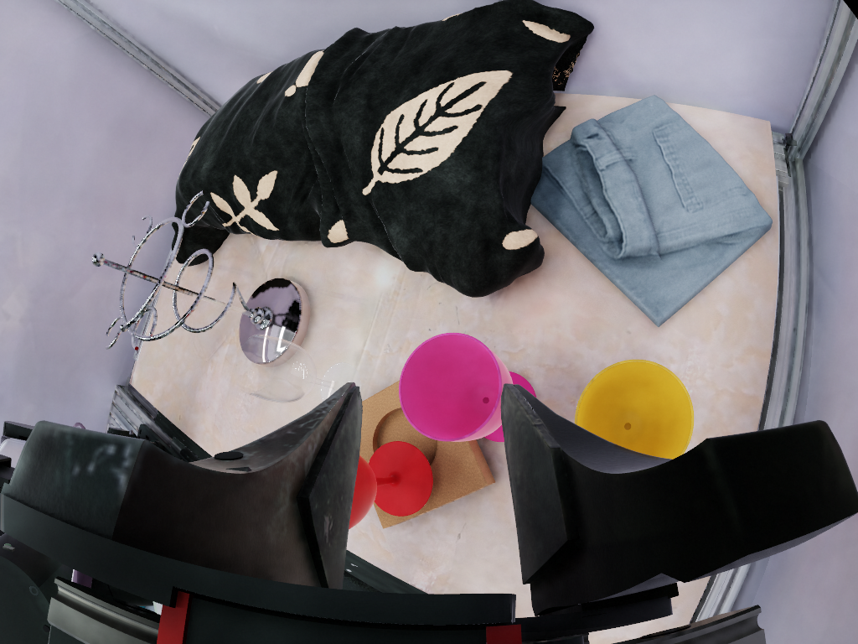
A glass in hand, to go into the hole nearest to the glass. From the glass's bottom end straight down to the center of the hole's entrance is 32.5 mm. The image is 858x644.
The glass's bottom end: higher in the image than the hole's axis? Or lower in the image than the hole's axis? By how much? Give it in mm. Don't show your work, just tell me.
39 mm lower

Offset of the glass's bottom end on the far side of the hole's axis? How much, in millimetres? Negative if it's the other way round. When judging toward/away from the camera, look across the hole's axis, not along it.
-9

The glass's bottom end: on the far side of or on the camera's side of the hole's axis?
camera's side

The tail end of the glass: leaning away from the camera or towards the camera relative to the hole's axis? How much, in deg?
2 degrees away

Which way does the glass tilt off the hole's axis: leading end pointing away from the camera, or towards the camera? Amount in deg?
2 degrees towards

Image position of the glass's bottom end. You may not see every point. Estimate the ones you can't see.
(398, 478)

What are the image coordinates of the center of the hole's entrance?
(403, 443)

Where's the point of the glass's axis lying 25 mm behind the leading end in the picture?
(385, 480)

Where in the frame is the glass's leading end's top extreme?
(396, 441)

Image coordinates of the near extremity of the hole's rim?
(437, 441)

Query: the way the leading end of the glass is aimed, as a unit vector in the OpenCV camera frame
[0.44, 0.25, 0.86]

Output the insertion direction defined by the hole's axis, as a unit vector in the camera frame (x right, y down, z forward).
[0.41, 0.28, 0.87]

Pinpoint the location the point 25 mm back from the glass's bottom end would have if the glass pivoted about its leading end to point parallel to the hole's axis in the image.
(386, 480)

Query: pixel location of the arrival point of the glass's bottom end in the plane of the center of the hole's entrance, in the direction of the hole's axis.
(412, 477)
